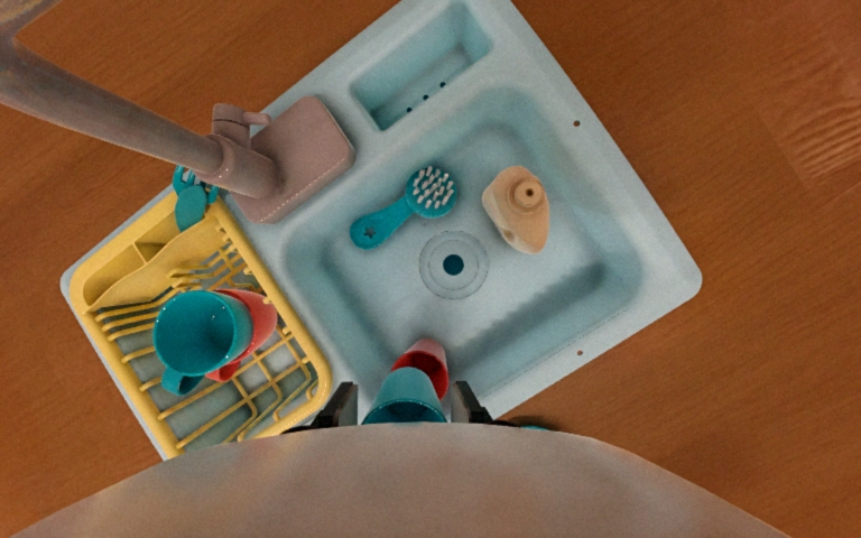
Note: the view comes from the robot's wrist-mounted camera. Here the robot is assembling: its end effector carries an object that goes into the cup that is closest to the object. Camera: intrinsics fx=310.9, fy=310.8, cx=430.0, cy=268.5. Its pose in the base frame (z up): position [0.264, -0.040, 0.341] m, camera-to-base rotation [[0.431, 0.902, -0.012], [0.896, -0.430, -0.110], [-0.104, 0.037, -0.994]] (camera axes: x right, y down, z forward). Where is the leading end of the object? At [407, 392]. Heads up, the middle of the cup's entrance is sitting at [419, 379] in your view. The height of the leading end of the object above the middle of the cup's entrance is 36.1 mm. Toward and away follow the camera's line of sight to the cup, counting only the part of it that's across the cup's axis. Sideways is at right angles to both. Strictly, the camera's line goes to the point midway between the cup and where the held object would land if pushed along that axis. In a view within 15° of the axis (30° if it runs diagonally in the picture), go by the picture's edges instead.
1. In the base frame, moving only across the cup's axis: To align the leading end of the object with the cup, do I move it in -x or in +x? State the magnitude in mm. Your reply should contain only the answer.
+x, 7 mm
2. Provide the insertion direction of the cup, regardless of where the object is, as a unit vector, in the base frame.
[0.00, 0.00, -1.00]
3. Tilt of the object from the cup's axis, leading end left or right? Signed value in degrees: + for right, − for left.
-8.2
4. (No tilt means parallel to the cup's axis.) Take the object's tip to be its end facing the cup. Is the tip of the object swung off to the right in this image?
No.
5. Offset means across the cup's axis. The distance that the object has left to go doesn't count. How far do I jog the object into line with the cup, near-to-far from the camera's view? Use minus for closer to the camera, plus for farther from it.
+6 mm
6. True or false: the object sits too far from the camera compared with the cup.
False
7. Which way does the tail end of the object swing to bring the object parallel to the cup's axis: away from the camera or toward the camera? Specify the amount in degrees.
away, 3.2°
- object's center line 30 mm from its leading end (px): [406, 418]
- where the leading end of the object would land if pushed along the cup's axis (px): [416, 370]
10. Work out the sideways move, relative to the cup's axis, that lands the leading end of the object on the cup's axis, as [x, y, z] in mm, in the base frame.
[6.7, -1.3, 0.0]
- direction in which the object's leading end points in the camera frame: [-0.05, -0.04, 1.00]
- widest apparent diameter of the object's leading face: 53 px
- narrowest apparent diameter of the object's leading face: 51 px
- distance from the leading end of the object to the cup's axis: 7 mm
